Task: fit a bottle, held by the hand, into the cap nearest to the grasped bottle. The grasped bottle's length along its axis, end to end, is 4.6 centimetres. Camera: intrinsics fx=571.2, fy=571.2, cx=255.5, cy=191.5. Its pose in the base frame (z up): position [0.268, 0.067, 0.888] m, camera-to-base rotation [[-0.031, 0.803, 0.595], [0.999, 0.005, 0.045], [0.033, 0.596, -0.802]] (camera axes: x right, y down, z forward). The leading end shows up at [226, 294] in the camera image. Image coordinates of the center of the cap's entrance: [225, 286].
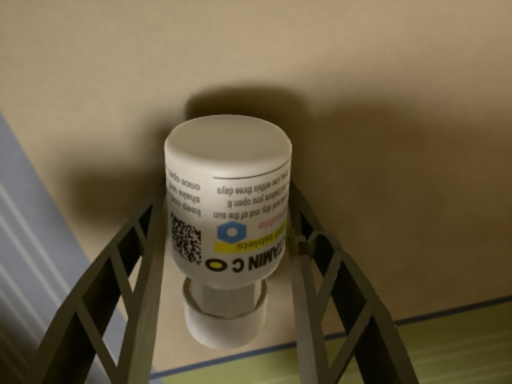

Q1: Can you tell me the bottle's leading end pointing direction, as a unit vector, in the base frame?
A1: [0.99, -0.01, 0.12]
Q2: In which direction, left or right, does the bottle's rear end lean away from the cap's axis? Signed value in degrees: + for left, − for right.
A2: 0
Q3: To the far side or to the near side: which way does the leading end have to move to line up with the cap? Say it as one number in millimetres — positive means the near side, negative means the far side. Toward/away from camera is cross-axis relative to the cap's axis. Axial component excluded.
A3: -5.0
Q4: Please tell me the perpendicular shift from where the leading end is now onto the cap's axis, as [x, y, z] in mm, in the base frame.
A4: [0.0, -0.4, -5.0]
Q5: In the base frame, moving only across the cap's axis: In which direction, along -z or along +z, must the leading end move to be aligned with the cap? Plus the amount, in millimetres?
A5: -z, 5.0 mm
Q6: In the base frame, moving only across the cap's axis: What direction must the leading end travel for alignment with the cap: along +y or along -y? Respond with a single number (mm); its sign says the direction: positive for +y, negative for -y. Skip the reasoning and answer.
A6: -0.4
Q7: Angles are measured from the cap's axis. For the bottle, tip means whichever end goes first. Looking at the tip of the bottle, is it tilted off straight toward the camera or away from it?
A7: Toward
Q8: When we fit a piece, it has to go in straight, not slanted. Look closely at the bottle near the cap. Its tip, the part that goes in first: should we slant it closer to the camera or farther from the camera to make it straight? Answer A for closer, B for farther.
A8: B
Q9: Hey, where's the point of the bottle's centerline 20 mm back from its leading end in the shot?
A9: [227, 231]
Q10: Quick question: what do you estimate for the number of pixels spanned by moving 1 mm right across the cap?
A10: 3.7
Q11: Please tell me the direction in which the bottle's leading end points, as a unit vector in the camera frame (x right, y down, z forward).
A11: [-0.03, 0.87, 0.50]
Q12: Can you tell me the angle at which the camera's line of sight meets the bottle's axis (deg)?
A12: 50°
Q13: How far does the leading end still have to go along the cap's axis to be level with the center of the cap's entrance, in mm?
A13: 1.9 mm
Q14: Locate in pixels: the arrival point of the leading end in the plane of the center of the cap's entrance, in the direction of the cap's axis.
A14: [226, 299]
